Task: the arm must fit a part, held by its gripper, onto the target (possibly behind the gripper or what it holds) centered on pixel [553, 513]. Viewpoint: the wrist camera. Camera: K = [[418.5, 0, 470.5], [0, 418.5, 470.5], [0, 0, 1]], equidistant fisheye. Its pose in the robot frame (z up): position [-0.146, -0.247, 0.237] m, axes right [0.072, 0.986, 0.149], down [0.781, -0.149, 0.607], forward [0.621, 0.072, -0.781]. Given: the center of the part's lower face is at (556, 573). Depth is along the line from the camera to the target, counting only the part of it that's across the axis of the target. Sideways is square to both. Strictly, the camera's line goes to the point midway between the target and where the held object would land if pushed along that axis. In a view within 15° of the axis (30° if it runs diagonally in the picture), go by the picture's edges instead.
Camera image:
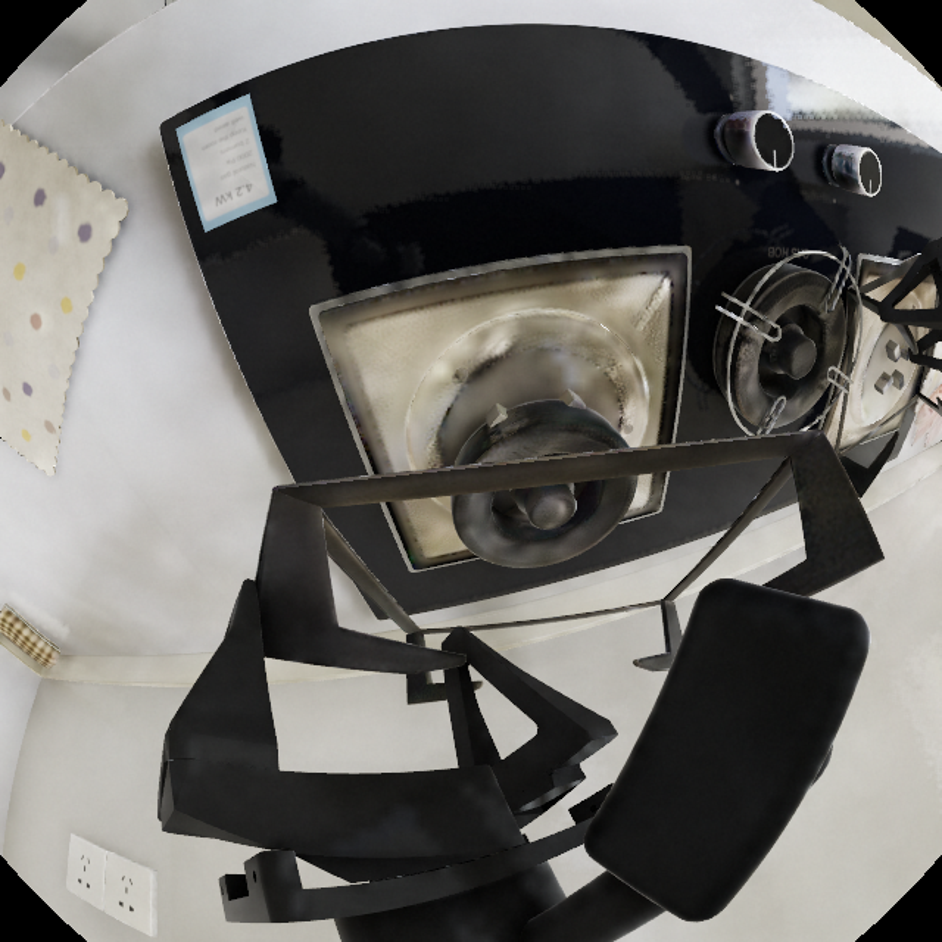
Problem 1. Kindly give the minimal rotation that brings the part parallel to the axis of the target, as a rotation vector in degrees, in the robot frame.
[-6, -17, 0]
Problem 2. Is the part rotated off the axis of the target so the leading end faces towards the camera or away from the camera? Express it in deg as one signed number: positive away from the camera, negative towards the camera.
-14
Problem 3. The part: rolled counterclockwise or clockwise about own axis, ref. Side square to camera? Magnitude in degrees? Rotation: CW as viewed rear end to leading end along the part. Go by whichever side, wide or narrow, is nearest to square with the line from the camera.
Clockwise, 8°
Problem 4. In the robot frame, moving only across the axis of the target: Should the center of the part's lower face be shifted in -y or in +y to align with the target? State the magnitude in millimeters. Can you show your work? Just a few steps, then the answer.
Move right ≈ 11.2 mm, along [-0.31, 0.95, 0.00]
Move away from the camera ≈ 1.2 mm, along [0.95, 0.31, 0.00]
y: 11.2 × 0.95 + 1.2 × 0.31 = 11.0 mm
Answer: +y, 11.0 mm
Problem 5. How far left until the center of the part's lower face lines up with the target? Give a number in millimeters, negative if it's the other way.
-11.2
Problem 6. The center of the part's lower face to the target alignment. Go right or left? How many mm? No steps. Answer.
Right, 11.2 mm
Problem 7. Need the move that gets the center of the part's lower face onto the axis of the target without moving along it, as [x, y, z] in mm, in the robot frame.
[-2.4, 11.0, 0.0]
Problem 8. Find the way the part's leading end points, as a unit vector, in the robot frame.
[-0.28, 0.10, -0.95]
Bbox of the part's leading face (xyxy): [268, 427, 826, 633]
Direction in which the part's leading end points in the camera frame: [-0.06, -0.82, 0.58]
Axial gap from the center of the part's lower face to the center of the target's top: 44.1 mm
